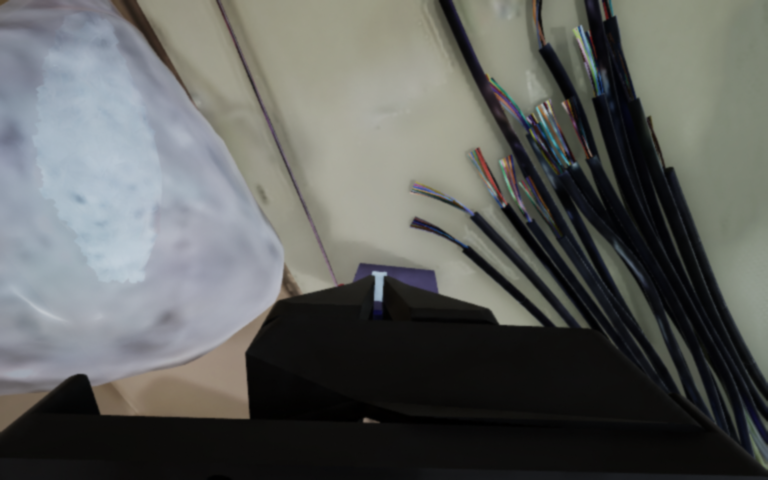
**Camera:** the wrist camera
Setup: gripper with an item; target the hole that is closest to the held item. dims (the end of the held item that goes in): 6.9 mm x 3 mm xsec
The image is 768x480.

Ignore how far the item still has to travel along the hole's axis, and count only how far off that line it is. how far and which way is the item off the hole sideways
1.8 mm right

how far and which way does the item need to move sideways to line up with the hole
1.8 mm left

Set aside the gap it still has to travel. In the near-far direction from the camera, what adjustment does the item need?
Move it nearer the camera.

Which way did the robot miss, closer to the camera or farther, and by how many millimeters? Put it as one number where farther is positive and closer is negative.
+1.6 mm
